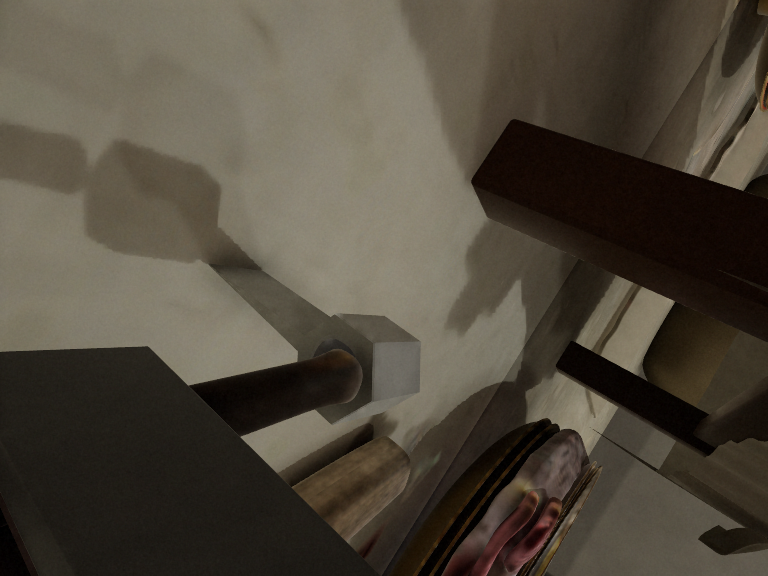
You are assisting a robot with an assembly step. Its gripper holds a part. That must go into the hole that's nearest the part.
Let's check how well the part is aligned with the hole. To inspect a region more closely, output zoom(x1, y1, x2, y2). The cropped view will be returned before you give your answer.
zoom(170, 220, 480, 530)
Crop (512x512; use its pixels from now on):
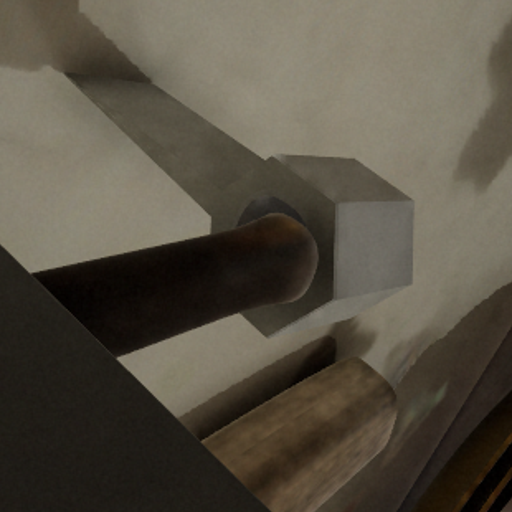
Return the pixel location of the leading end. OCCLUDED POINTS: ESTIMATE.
(286,255)
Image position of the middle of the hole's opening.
(269,245)
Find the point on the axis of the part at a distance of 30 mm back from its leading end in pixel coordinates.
(123,303)
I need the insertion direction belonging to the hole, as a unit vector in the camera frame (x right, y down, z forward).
[0.53, 0.08, 0.84]
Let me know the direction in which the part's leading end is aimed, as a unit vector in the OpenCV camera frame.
[0.48, -0.01, 0.88]
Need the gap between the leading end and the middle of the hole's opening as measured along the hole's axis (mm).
5 mm
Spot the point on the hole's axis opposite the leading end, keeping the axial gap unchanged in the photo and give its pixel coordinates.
(245,248)
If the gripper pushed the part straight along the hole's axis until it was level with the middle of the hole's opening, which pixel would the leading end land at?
(308,253)
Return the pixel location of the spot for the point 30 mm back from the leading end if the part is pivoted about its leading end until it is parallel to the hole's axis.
(112,275)
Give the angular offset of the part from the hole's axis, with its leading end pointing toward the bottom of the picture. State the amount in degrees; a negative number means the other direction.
-6
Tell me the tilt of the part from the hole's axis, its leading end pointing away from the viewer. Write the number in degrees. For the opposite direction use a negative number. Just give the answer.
2
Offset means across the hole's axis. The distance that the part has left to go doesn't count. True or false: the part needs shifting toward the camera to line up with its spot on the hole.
False
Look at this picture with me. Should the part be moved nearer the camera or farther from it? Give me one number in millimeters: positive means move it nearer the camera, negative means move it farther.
-7 mm
